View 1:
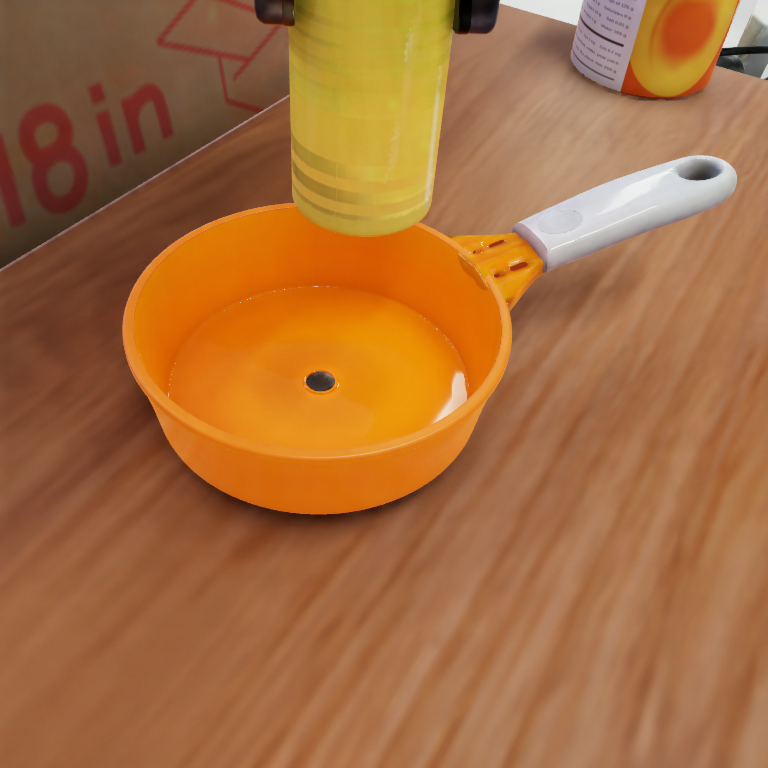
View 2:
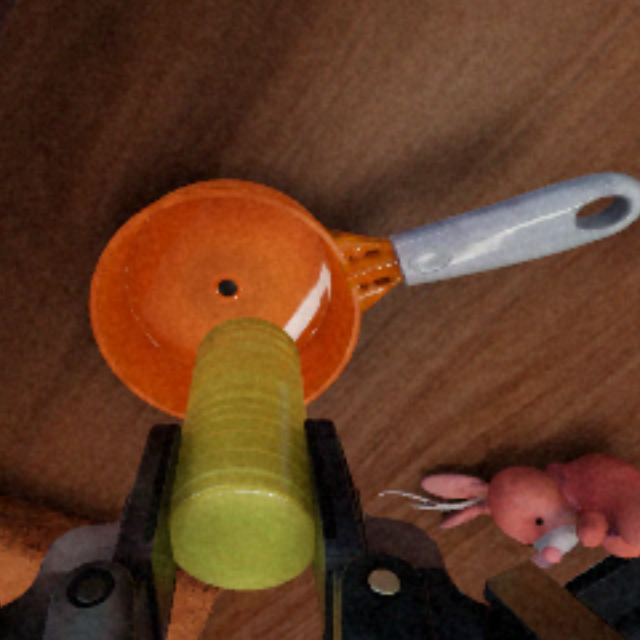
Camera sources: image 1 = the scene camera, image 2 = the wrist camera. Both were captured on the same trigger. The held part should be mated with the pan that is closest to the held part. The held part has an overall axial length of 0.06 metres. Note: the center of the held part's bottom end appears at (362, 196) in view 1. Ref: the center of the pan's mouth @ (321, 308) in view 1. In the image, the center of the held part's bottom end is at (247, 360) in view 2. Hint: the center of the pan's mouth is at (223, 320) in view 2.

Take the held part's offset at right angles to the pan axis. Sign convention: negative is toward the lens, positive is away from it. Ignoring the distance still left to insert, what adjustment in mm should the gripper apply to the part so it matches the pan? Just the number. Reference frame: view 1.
-4
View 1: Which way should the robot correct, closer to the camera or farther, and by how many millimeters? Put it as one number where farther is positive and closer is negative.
-4 mm
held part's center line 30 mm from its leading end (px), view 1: (369, 57)
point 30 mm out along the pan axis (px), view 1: (322, 197)
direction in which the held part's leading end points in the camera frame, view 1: [-0.06, 0.69, 0.72]
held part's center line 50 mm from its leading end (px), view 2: (242, 501)
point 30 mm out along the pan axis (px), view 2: (218, 373)
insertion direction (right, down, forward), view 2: [0.05, -0.46, 0.88]
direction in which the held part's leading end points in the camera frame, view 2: [0.05, -0.47, 0.88]
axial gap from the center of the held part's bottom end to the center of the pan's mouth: 28 mm
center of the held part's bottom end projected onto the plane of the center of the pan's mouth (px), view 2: (249, 312)
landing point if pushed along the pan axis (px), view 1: (356, 300)
